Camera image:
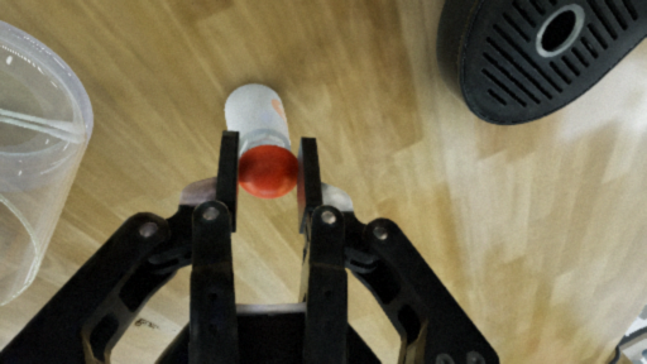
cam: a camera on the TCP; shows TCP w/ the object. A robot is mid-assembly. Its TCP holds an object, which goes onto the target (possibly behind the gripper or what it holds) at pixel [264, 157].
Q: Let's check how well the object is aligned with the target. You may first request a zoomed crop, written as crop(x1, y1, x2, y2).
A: crop(190, 110, 320, 240)
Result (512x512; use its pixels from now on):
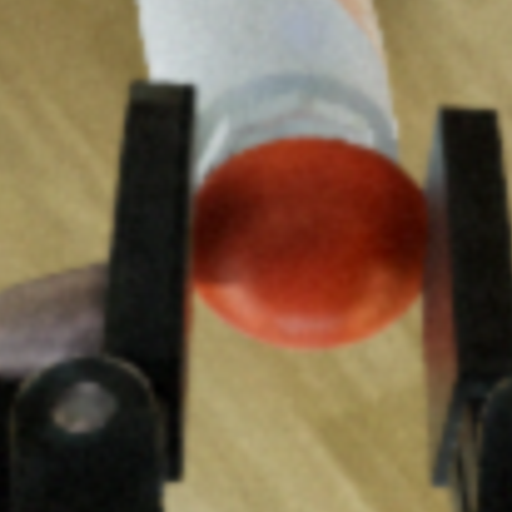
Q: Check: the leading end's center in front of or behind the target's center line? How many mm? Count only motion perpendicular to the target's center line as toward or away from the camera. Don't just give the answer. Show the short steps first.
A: Leading end at [311, 234], target at [294, 188]
Gap along the axis ≈ 11.9 mm
Pushed straight on, it lands at [298, 176]
Its miss has a component of 10.5 px toward the viewer
Scale that way ≈ 6.44 px/mm
Offset = 10.5 / 6.44 = 1.6 mm
Answer: in front, 1.6 mm
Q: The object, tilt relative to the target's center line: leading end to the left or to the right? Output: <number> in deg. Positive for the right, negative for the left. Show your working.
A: Leading end at [311, 234]
10 mm back along its center line: [312, 290]
If it were straight, that would be at [322, 288]
The difference has a component of 11.1 px to the left
At about 8.89 px/mm, that's 11.1 / 8.89 = 1.2 mm
Its back end leans asin(1.2 / 10) = 7° that way, so its leading end points to the right
Answer: 7
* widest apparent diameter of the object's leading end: 248 px
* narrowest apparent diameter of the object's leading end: 189 px
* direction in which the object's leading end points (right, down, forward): [-0.13, -0.66, 0.74]
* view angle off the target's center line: 37 degrees
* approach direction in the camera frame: [-0.25, -0.64, 0.73]
